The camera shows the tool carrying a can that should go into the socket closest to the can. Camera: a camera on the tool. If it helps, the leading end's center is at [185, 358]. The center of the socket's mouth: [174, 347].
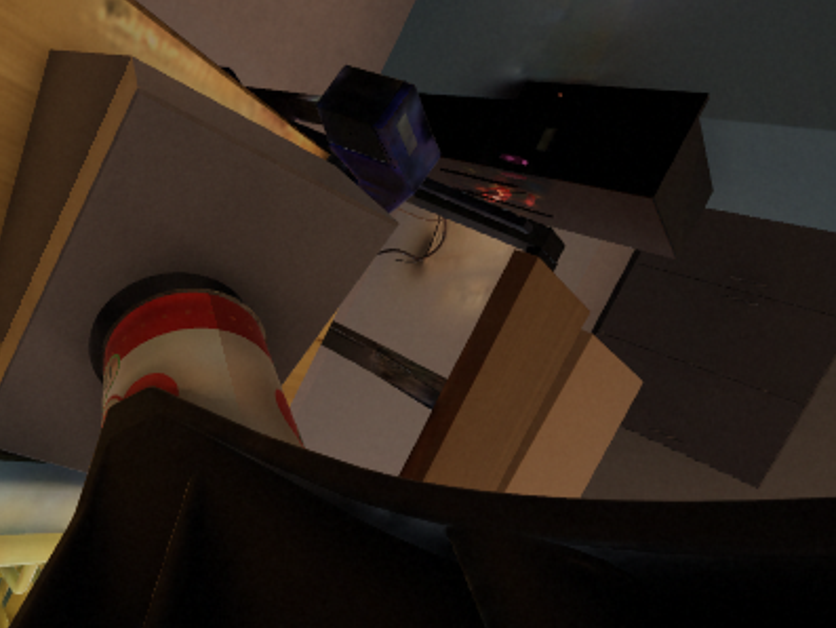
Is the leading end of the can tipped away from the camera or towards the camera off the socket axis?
Towards
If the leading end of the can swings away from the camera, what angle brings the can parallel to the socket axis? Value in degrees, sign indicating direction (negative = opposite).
+4
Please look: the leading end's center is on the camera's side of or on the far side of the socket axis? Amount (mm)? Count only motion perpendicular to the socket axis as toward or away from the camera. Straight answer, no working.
0.6 mm to the far side
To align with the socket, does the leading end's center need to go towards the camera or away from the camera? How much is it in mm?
0.6 mm towards
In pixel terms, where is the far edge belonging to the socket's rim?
[184, 410]
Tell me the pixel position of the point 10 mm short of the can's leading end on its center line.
[189, 382]
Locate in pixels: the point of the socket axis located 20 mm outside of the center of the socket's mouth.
[181, 392]
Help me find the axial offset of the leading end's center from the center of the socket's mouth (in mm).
5.2
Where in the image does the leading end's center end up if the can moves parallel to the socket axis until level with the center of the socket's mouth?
[183, 347]
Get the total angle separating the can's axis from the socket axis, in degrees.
4
